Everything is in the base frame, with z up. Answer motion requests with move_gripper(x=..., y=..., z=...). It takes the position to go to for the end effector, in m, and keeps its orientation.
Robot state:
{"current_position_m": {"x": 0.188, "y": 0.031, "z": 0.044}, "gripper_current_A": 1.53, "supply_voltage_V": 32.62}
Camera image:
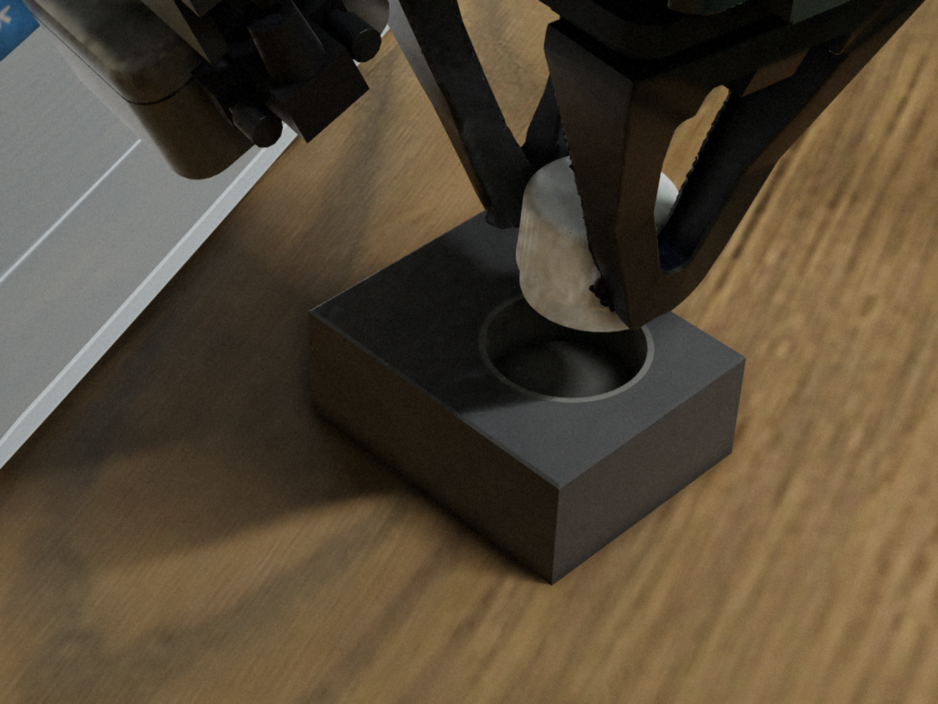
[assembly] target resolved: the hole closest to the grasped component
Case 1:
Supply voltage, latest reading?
32.62 V

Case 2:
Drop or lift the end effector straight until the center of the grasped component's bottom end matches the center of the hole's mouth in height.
move_gripper(x=0.188, y=0.031, z=0.032)
